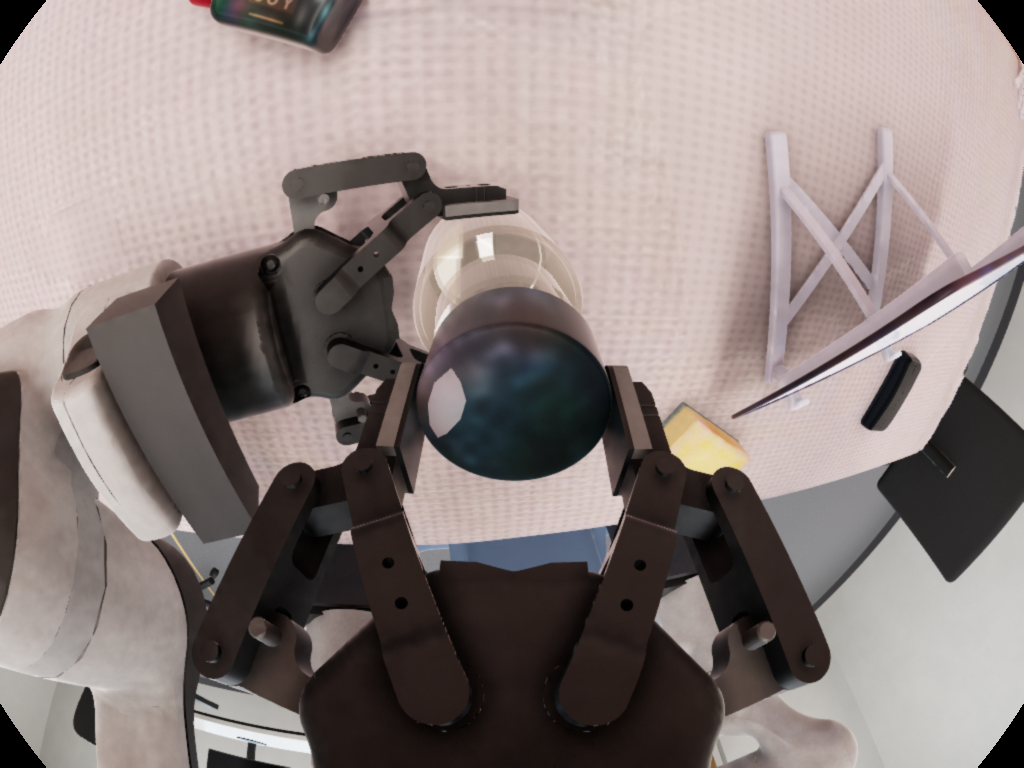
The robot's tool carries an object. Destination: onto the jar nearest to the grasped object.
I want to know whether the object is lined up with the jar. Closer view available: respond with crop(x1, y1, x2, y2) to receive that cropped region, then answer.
crop(370, 240, 620, 490)
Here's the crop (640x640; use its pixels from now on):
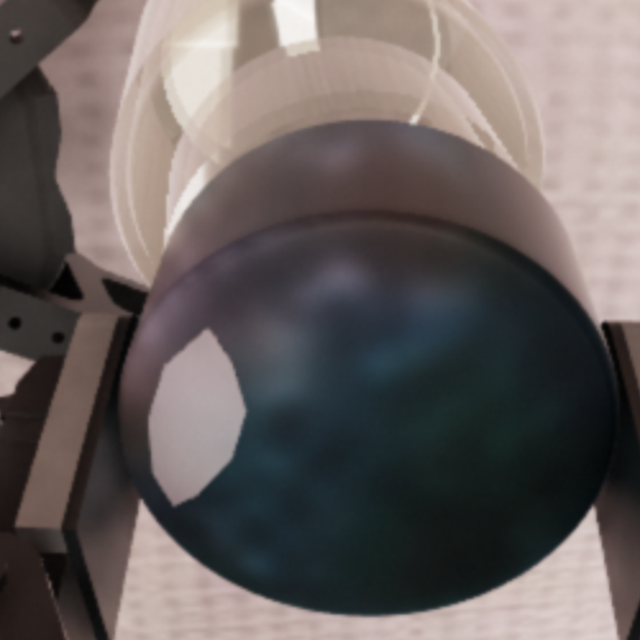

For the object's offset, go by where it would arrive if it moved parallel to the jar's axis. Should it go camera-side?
Yes.

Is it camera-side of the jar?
No.

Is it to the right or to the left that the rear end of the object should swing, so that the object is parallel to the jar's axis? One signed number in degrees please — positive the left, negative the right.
-8

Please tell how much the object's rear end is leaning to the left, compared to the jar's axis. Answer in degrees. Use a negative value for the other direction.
8

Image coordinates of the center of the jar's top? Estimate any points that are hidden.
[356, 274]

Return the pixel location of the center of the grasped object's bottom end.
[369, 321]

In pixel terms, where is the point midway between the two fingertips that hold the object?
[369, 380]

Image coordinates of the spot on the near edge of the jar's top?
[308, 96]

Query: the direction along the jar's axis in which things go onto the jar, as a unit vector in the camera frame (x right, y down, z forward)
[-0.13, -0.55, 0.83]

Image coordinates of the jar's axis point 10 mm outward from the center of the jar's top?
[365, 309]

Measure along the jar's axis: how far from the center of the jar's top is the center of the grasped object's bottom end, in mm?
8.3 mm

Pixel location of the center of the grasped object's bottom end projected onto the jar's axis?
[363, 302]

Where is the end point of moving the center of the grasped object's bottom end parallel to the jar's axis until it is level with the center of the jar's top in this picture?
[361, 292]

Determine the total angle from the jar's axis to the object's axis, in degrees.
8
